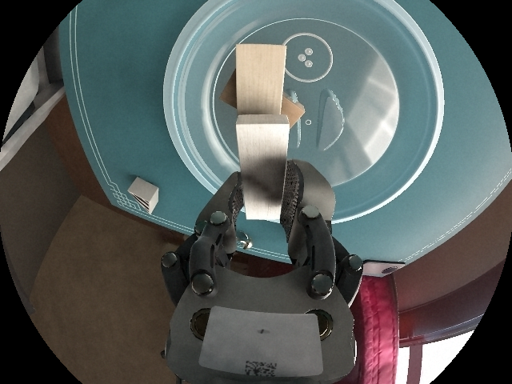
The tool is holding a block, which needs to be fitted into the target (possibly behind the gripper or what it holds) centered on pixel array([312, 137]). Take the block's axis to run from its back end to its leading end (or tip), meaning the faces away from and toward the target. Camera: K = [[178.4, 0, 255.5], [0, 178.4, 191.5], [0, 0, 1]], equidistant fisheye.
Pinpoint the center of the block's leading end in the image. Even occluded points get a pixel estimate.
x=262, y=170
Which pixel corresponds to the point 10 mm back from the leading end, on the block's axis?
x=262, y=179
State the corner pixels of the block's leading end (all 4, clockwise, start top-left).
x=238, y=114, x=286, y=114, x=278, y=207, x=247, y=207
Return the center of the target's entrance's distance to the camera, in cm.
12.9 cm
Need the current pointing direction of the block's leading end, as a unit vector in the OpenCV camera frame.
[0.03, -0.73, 0.68]
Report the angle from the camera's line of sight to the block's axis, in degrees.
40 degrees
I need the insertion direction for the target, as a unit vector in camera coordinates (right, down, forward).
[0.16, -0.73, 0.67]
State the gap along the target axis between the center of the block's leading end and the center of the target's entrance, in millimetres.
10 mm
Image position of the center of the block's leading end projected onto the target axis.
x=314, y=144
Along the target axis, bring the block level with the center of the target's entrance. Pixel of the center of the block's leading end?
x=264, y=162
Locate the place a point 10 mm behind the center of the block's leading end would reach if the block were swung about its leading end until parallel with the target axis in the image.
x=261, y=179
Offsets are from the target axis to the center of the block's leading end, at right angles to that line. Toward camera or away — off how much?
25 mm away from the camera.
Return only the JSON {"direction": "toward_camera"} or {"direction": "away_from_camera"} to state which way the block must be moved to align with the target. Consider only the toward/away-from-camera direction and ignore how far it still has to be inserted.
{"direction": "toward_camera"}
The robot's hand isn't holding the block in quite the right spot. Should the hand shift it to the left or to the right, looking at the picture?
It should shift it to the right.
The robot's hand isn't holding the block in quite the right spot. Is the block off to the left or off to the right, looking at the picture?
It's off to the left.
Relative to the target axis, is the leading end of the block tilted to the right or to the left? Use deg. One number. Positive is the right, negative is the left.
-7
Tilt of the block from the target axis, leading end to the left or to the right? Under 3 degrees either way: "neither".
Left
